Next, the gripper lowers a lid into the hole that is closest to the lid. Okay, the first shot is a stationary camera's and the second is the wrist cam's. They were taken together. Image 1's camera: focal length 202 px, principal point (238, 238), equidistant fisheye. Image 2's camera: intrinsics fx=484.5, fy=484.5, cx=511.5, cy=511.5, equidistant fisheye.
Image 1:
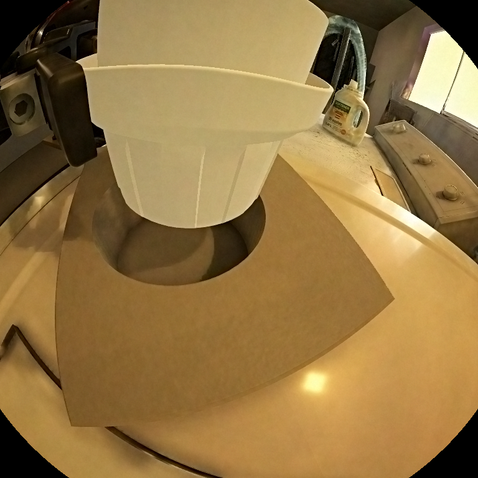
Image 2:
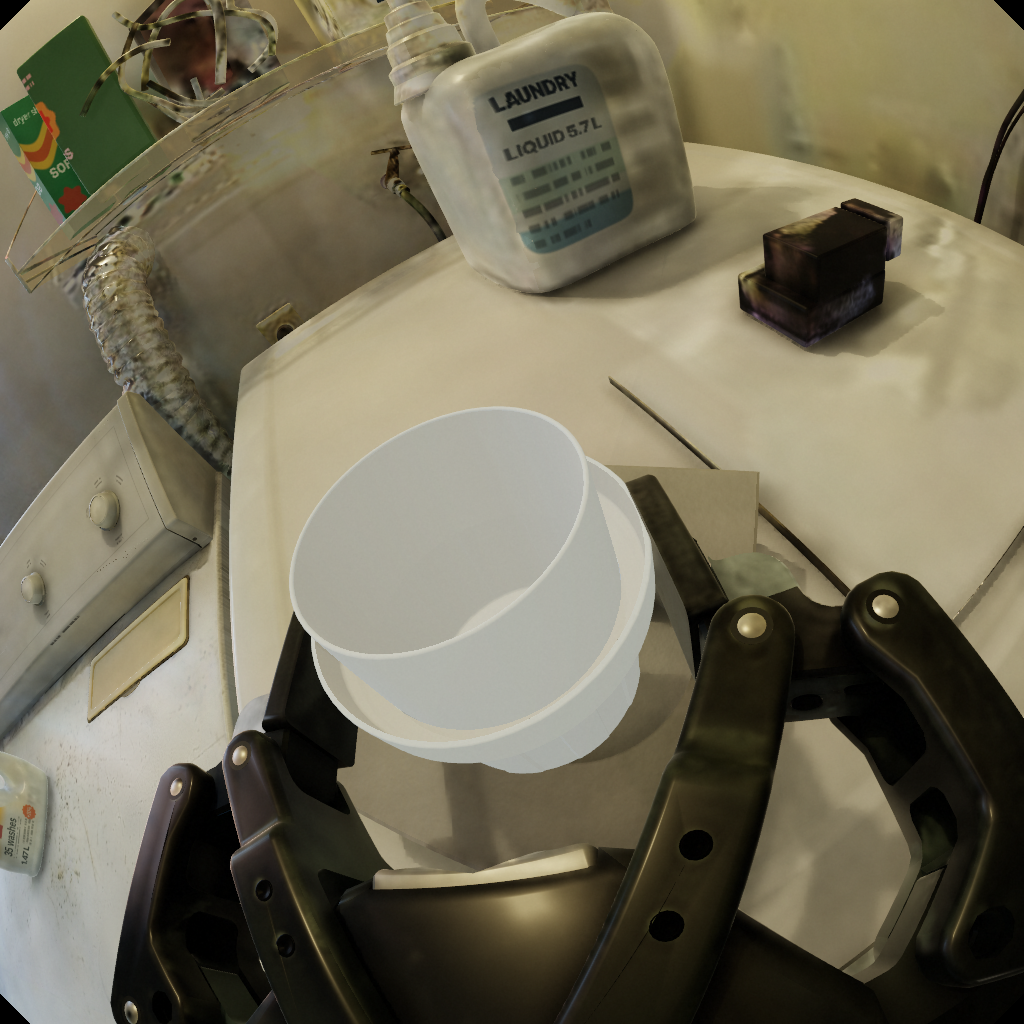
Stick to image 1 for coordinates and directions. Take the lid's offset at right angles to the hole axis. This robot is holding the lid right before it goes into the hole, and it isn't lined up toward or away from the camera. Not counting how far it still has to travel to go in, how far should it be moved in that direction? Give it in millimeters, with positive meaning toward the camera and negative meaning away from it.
+12.4 mm

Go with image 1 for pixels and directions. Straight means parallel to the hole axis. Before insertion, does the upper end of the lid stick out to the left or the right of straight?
right

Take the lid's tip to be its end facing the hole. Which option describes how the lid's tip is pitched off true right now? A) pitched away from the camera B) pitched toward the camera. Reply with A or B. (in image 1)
A

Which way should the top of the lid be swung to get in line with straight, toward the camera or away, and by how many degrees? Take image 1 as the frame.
Away from the camera, 6°
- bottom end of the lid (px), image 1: (190, 171)
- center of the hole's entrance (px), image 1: (177, 202)
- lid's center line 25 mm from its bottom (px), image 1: (195, 115)
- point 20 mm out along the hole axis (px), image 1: (174, 155)
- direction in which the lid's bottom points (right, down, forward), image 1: [-0.22, 0.53, 0.82]
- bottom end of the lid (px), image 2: (533, 671)
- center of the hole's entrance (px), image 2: (575, 644)
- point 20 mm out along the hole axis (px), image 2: (556, 616)
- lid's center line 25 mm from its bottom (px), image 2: (501, 625)
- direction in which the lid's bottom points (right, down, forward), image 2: [0.32, 0.67, 0.67]
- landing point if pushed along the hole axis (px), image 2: (539, 676)
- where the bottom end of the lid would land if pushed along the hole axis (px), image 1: (190, 182)
